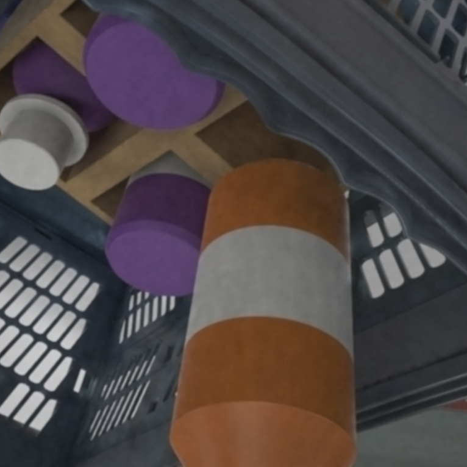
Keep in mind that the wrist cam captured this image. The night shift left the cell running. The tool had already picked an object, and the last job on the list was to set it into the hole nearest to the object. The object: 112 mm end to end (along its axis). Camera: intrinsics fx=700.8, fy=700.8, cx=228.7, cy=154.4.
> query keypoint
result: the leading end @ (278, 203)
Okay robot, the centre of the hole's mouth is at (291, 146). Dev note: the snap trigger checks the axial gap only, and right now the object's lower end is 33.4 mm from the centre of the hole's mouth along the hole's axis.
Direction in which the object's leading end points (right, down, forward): [0.10, -0.68, 0.73]
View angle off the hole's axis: 41°
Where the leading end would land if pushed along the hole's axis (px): (290, 130)
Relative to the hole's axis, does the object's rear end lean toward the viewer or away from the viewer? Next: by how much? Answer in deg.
Away, 1°
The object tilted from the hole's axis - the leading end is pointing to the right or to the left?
Left
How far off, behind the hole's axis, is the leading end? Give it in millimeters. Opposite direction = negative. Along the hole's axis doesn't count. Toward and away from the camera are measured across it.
-7
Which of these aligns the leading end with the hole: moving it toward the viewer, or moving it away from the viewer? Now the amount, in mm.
Away, 7 mm
